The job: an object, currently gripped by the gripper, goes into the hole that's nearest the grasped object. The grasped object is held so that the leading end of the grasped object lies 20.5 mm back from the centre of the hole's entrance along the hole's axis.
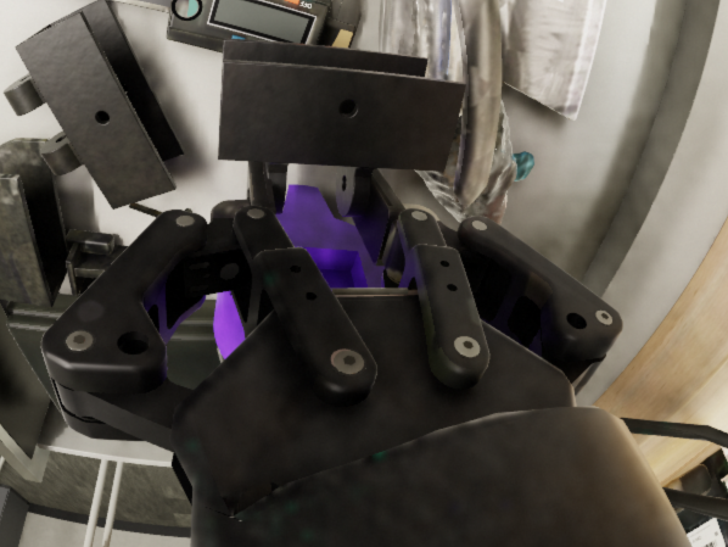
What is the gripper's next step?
Swing the object's tail end 4 degrees to the right and 3 degrees nearer to the camera, pivoting on its leading end. Move the object 10 mm to the right and 8 mm nearer to the camera. Then slide it straight in.
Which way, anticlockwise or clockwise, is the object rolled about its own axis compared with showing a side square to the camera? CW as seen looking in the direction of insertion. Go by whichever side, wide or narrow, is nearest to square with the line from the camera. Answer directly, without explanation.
anticlockwise
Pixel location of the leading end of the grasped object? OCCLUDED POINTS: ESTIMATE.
[308, 210]
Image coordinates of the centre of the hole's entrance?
[318, 270]
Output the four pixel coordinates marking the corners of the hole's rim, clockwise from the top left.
[268, 243], [358, 251], [370, 297], [271, 291]
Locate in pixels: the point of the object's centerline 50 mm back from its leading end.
[329, 79]
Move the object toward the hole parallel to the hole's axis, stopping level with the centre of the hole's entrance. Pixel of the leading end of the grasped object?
[297, 251]
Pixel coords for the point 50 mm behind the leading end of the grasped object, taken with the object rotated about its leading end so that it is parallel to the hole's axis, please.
[338, 84]
